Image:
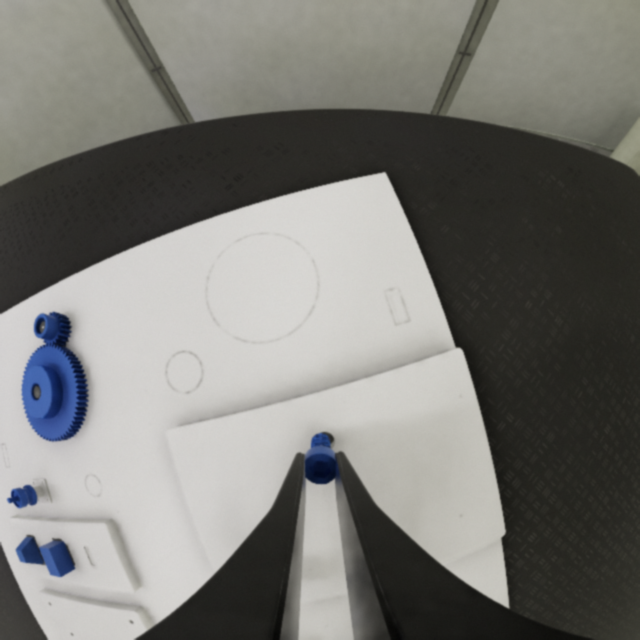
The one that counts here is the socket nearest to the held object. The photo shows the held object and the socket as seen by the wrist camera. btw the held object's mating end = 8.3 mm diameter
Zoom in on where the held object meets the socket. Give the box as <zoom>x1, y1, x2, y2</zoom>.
<zoom>270, 400, 370, 500</zoom>
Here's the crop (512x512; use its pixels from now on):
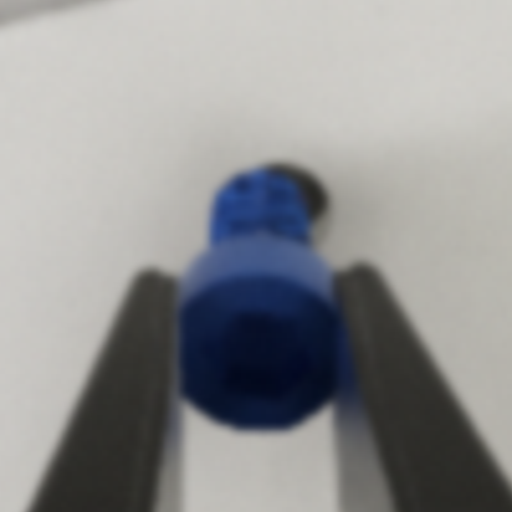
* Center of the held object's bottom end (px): (259, 212)
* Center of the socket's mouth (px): (279, 214)
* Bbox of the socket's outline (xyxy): [227, 163, 330, 263]
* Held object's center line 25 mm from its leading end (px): (255, 338)
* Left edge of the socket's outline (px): (227, 213)
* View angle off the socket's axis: 10 deg

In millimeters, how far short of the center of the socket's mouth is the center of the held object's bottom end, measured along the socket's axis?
Unclear from nearly end-on: roughly 0 to 13 mm. A look from the side would settle it.
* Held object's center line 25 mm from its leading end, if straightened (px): (249, 268)
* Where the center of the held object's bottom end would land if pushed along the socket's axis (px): (260, 204)
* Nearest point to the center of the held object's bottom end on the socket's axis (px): (278, 221)

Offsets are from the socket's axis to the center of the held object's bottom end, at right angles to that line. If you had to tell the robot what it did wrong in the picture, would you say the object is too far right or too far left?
I'd say it's too far left.

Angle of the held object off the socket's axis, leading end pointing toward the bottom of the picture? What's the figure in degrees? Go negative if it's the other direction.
-12

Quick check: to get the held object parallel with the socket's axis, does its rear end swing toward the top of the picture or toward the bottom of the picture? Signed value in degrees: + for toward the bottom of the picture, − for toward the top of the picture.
-12

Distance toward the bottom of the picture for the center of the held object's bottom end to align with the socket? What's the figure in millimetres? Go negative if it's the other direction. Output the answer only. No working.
0.8

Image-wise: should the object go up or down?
Down
